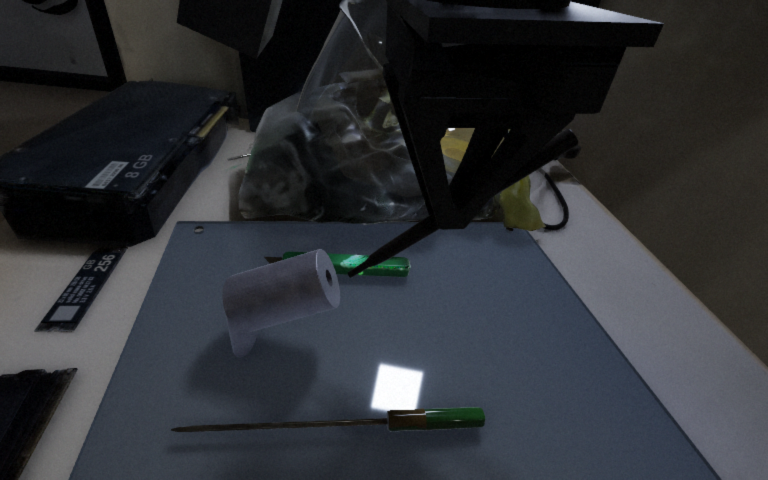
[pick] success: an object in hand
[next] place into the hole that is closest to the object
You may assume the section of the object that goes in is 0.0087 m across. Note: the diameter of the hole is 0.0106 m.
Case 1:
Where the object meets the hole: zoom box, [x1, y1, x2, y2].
[290, 220, 400, 330]
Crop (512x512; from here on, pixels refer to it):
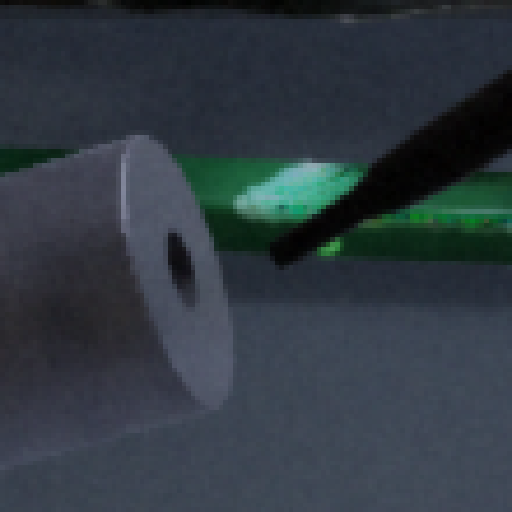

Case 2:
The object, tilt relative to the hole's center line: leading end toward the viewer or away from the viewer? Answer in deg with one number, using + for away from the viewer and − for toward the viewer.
12

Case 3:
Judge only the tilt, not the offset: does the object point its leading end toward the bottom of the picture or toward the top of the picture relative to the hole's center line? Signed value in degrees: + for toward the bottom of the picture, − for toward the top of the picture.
14

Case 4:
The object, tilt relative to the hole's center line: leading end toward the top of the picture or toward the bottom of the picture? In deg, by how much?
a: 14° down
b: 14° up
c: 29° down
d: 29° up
a
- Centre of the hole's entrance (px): [182, 270]
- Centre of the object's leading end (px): [277, 256]
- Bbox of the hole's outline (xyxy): [166, 230, 198, 310]
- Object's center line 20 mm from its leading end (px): [404, 177]
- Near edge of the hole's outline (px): [170, 273]
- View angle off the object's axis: 65°
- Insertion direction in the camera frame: [-0.95, 0.28, 0.12]
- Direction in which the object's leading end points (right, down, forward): [-0.81, 0.51, 0.29]

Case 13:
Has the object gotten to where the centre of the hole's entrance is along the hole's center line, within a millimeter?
No
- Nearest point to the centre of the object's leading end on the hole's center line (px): [276, 243]
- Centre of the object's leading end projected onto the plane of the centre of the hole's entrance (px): [183, 283]
